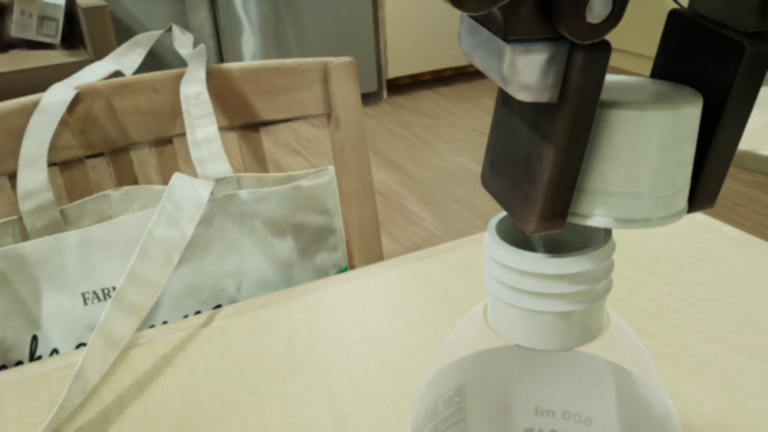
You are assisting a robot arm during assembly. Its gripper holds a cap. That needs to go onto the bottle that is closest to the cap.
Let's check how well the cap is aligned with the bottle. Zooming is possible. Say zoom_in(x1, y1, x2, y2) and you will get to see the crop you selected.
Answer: zoom_in(420, 0, 760, 340)
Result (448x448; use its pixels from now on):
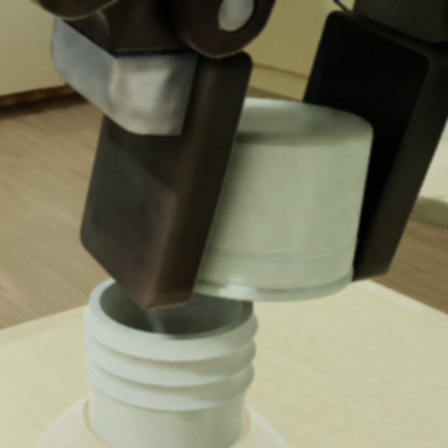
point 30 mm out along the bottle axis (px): (176, 113)
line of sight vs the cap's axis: 71°
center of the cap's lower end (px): (240, 264)
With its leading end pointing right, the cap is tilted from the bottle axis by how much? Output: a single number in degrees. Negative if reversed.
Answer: -4
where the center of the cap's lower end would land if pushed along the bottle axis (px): (238, 292)
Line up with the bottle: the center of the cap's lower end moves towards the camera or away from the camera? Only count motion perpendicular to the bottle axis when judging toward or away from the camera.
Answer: towards
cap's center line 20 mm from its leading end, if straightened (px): (249, 139)
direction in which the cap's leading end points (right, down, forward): [-0.02, 0.93, 0.36]
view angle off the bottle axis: 64°
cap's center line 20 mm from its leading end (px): (257, 136)
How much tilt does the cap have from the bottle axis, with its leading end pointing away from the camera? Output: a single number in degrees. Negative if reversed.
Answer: -5
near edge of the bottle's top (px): (164, 340)
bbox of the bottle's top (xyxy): [89, 268, 254, 339]
